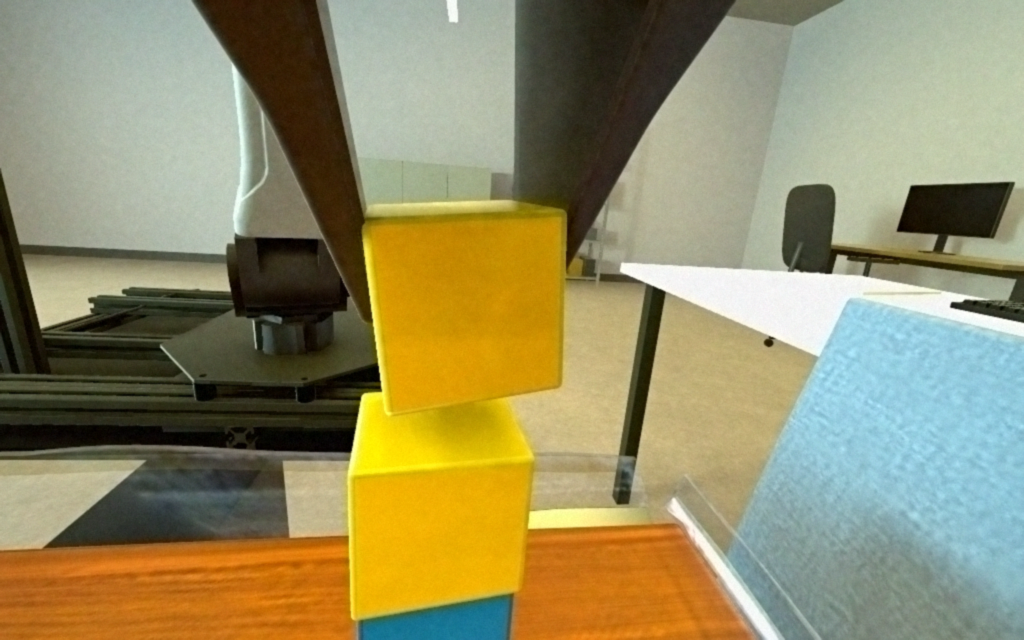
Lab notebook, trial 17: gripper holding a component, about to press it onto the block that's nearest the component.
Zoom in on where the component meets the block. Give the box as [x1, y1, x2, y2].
[270, 120, 680, 530]
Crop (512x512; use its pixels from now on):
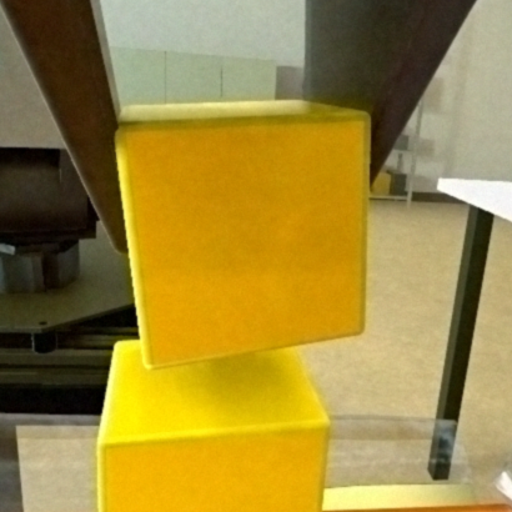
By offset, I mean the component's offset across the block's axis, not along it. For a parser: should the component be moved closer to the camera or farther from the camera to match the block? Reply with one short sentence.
It should be moved closer to the camera.
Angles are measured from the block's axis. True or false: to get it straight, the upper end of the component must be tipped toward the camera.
False
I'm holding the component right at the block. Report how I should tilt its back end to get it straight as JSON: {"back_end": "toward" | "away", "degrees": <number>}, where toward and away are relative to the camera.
{"back_end": "away", "degrees": 3.1}
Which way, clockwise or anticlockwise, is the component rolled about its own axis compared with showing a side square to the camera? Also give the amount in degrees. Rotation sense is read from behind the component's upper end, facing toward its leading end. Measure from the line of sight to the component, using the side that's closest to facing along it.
anticlockwise, 8.6°
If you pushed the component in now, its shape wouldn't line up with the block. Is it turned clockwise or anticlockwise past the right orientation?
It's turned anticlockwise past it.
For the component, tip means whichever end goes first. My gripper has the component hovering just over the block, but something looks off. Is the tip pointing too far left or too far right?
Too far right.
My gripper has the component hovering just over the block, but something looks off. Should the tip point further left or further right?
Further left.
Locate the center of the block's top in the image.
(212, 375)
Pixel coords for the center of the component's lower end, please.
(242, 306)
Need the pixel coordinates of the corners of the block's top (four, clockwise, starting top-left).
(114, 338), (288, 330), (337, 422), (91, 445)
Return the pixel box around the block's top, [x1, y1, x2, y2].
[91, 330, 337, 445]
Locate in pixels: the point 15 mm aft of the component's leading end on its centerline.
(236, 211)
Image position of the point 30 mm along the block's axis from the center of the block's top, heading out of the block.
(217, 180)
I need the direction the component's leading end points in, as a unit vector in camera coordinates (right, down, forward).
[0.02, 0.94, 0.33]
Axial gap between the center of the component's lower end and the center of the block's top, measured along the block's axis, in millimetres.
10.6 mm
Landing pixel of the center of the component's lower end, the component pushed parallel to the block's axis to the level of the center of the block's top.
(239, 368)
